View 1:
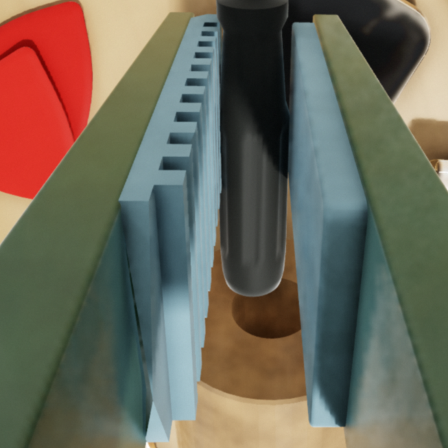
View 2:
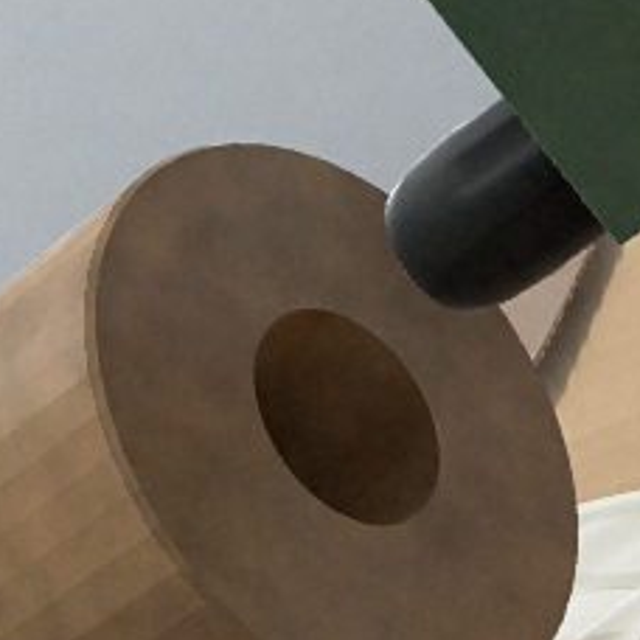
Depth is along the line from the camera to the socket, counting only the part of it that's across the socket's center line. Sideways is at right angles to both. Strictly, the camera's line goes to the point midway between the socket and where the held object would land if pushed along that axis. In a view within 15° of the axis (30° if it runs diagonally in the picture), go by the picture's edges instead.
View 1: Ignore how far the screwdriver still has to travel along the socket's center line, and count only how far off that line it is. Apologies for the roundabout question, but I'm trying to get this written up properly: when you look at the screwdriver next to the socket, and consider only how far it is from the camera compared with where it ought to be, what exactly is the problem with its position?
It's too close to the camera

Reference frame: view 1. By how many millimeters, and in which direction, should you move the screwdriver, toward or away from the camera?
4.9 mm away from the camera

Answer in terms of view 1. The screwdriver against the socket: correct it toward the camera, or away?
away

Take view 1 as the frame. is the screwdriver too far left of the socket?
yes

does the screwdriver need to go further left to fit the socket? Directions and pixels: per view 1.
no

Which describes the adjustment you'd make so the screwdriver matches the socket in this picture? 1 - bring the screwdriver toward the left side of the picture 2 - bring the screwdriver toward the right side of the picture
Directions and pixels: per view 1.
2
